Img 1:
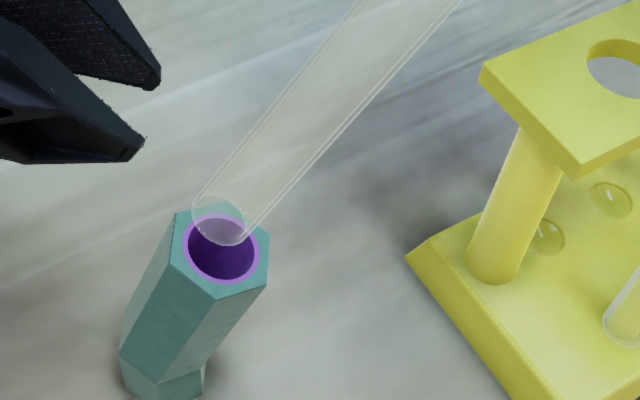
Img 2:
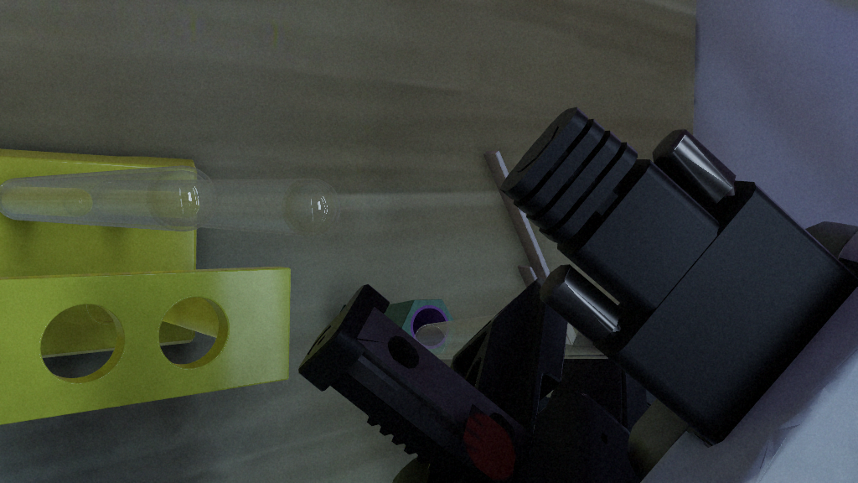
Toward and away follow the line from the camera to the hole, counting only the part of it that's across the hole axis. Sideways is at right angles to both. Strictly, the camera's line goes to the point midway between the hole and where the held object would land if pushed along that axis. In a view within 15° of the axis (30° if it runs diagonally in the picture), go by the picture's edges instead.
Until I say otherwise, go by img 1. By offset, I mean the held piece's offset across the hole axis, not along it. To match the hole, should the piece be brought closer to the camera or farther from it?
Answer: Closer
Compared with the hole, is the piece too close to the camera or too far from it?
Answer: Too far
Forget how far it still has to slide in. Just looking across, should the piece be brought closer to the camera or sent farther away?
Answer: closer
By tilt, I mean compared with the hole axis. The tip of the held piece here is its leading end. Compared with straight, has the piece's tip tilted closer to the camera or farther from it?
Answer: Closer to the camera.
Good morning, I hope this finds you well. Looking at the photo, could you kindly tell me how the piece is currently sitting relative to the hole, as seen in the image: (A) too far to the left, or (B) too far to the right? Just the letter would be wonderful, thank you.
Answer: A
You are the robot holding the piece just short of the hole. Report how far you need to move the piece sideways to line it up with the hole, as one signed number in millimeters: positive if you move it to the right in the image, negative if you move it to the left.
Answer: +4.0 mm
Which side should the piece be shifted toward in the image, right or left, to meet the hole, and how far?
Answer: Right, 4.0 mm
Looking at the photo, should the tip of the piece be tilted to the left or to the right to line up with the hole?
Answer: To the right.
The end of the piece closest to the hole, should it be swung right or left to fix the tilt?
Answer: It should be swung right.
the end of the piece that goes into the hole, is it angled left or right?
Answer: left
